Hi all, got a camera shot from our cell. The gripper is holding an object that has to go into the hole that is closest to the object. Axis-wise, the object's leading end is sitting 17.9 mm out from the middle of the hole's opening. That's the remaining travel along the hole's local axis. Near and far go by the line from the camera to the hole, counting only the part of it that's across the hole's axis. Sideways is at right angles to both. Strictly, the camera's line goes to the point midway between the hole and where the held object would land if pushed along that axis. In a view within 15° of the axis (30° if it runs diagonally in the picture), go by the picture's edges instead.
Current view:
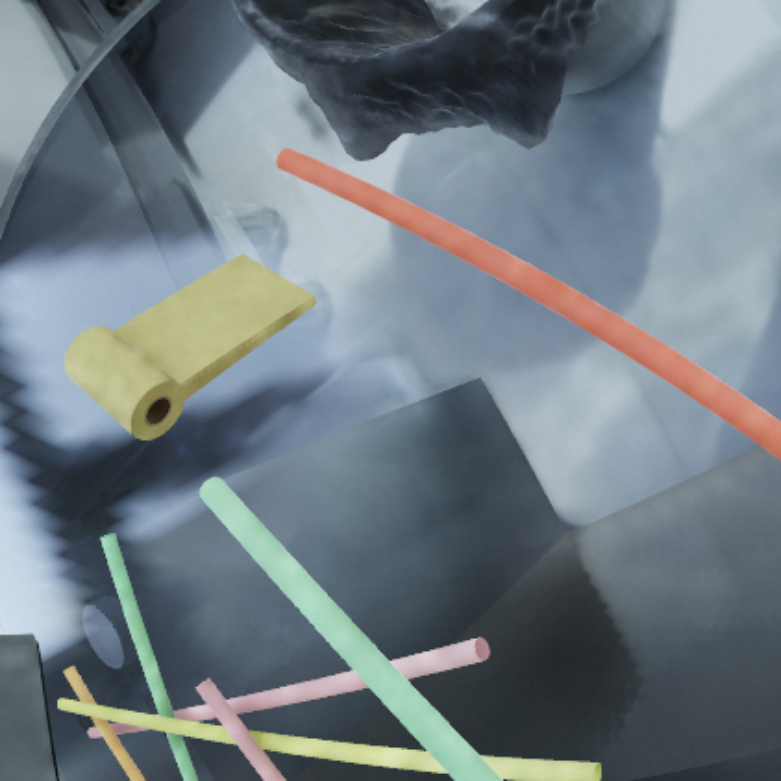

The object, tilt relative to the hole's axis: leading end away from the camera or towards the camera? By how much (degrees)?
away, 7°
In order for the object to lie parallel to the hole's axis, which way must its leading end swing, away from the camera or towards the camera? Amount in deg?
towards, 7°
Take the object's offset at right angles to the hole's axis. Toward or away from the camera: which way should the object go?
Toward the camera
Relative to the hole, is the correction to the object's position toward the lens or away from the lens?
Toward the lens
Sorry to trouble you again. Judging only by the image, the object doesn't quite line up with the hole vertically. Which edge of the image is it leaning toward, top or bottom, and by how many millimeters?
Bottom, 5 mm
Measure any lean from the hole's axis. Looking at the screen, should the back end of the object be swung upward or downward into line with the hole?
upward
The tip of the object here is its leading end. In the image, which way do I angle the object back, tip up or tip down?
Tip down
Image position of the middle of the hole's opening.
[158, 411]
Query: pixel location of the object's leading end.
[210, 487]
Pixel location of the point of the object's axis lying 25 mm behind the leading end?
[277, 563]
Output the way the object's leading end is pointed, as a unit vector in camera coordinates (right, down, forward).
[-0.62, -0.61, 0.49]
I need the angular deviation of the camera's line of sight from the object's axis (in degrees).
53°
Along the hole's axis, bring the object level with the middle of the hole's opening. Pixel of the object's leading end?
[160, 444]
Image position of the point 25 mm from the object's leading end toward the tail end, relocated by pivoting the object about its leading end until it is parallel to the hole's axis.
[291, 557]
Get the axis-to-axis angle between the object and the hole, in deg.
9°
